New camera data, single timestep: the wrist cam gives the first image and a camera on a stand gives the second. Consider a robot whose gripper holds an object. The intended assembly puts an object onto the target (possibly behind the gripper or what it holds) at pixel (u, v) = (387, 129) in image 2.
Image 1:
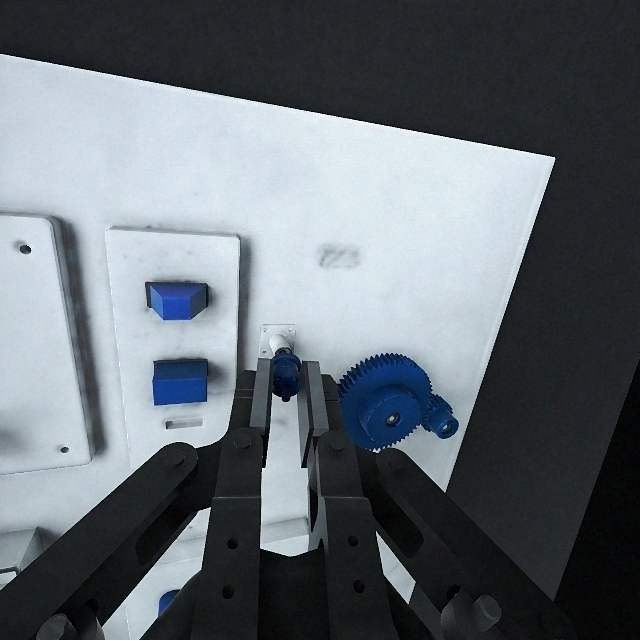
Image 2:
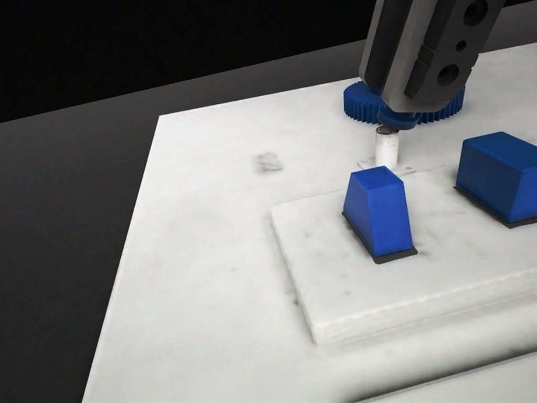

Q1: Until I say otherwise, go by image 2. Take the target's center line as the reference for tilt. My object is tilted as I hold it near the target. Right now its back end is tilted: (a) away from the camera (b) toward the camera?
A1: b
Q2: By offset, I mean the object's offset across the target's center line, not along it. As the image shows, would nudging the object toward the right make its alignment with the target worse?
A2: Yes
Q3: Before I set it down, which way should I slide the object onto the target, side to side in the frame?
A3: Left
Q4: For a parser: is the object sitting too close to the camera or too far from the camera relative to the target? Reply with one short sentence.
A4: It is too far from the camera.
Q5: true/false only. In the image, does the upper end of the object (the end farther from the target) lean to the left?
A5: false
